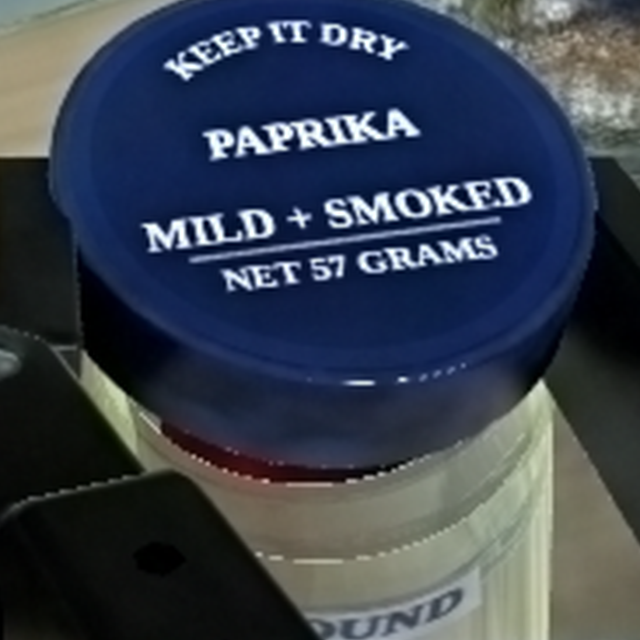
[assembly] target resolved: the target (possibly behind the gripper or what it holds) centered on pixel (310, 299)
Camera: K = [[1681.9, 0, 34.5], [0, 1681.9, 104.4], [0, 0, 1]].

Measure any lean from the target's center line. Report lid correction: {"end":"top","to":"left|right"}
{"end":"top","to":"left"}
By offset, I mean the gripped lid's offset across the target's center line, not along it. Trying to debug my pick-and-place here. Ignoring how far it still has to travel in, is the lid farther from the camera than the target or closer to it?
Farther
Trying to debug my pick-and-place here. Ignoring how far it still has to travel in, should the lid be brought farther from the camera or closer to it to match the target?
Closer
